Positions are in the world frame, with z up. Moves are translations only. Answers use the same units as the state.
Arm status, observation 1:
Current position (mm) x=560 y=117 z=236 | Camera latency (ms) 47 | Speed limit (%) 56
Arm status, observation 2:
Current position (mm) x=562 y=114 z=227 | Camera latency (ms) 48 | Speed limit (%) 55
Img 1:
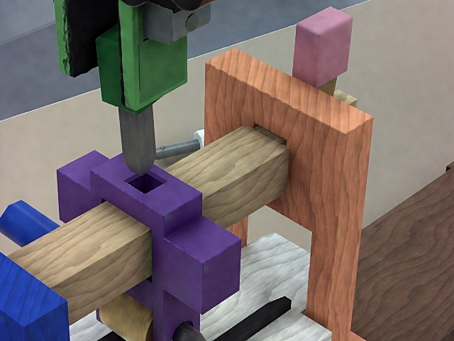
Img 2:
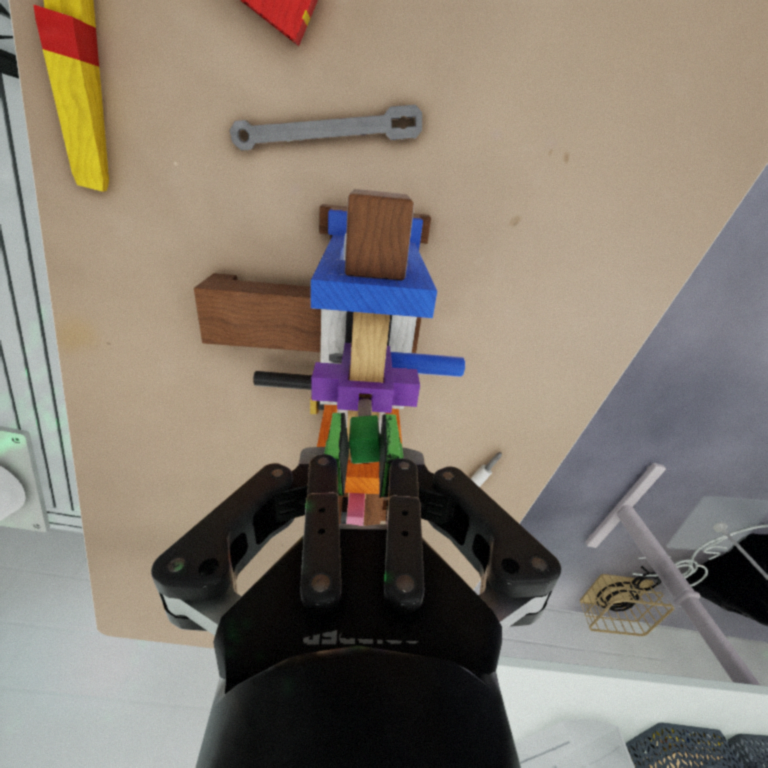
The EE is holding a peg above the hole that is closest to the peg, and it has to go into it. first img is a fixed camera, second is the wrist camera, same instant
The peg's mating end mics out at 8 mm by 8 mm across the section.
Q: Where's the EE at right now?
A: x=562 y=114 z=227
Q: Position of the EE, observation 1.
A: x=560 y=117 z=236
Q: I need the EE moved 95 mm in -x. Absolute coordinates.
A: x=467 y=114 z=227
